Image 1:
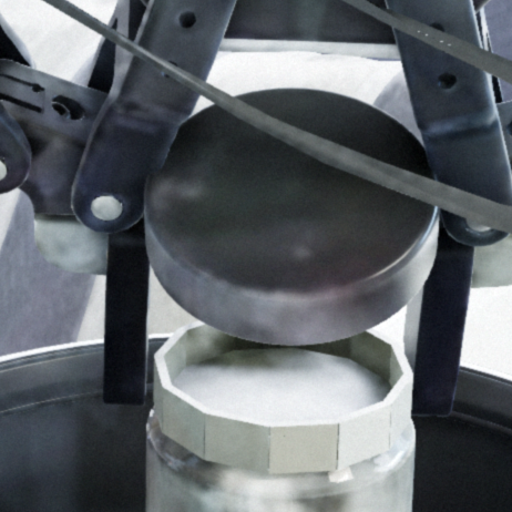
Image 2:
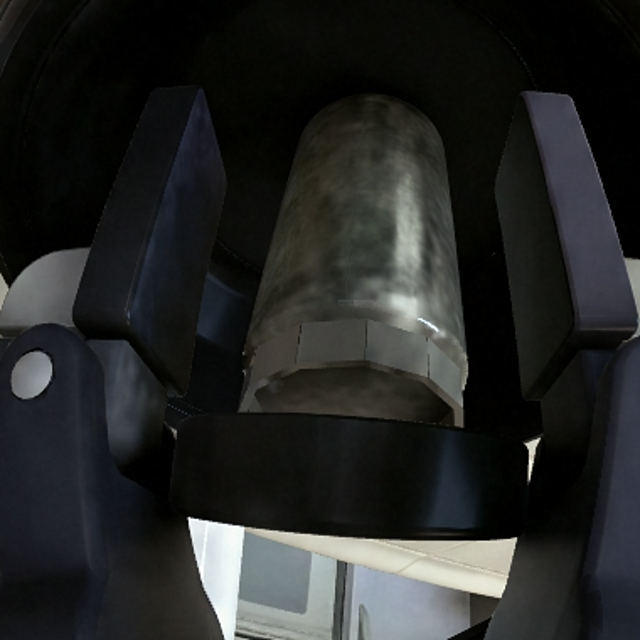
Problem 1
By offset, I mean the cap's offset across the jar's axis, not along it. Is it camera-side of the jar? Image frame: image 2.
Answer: Yes.
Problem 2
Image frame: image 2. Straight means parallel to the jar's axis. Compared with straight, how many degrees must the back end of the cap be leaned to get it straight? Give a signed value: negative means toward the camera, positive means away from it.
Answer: -22°
